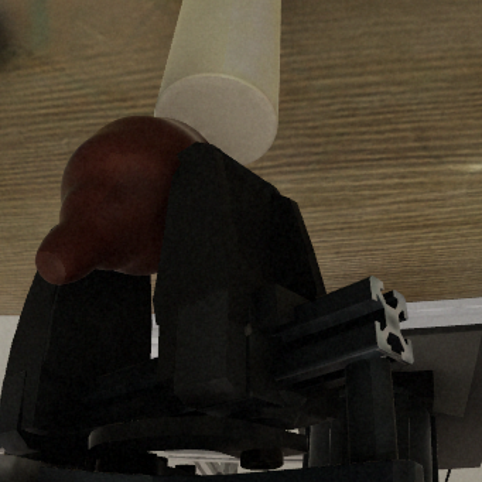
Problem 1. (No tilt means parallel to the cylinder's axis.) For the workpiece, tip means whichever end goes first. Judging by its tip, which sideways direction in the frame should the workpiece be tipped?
Left
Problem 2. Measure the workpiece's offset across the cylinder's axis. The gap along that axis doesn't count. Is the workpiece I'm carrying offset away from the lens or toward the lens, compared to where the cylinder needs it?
It's offset away from the lens.
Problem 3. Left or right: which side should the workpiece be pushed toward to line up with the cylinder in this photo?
right
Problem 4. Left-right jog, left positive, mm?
-8 mm
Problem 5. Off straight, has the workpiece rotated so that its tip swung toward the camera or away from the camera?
Away from the camera
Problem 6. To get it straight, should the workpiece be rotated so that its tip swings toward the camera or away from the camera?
Toward the camera
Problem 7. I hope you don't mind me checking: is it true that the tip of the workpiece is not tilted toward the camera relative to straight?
Yes
